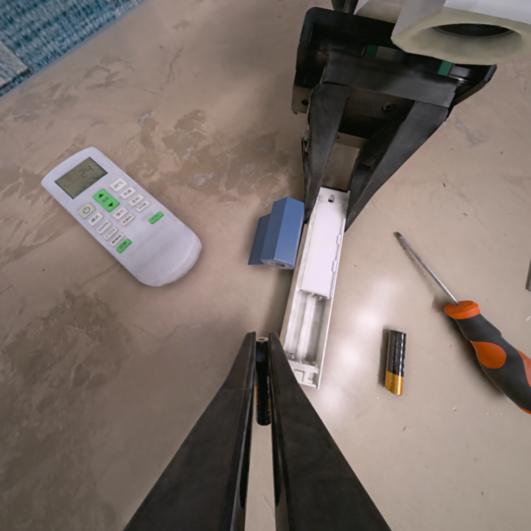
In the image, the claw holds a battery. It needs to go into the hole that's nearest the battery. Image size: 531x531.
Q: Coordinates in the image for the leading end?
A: [261, 337]
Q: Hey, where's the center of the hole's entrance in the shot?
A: [277, 264]
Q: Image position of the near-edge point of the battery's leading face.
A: [261, 339]
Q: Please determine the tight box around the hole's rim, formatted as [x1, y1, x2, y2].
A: [269, 261, 285, 267]
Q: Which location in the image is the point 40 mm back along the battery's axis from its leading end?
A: [264, 411]
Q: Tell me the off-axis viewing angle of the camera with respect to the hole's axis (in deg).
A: 76 degrees
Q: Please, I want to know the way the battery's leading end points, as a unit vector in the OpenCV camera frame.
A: [-0.04, -0.98, 0.20]
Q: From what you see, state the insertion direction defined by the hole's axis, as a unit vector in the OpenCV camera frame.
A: [0.22, -0.95, 0.22]
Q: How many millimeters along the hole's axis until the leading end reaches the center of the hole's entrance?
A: 49.6 mm
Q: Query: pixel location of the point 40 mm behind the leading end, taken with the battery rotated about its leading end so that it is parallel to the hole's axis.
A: [246, 410]
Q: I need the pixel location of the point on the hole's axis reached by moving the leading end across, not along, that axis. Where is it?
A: [262, 336]
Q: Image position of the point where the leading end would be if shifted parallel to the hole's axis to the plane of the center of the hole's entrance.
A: [277, 262]
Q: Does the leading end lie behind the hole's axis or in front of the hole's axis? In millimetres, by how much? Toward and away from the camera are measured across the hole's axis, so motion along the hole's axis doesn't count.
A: Can't tell exactly from this view: probably between 15.0 mm in front and 2.0 mm in front. A closer look or another angle would help.
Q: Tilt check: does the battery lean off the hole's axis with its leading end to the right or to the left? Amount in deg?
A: left, 15 degrees
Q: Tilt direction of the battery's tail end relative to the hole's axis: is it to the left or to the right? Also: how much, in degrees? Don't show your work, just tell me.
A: right, 15 degrees
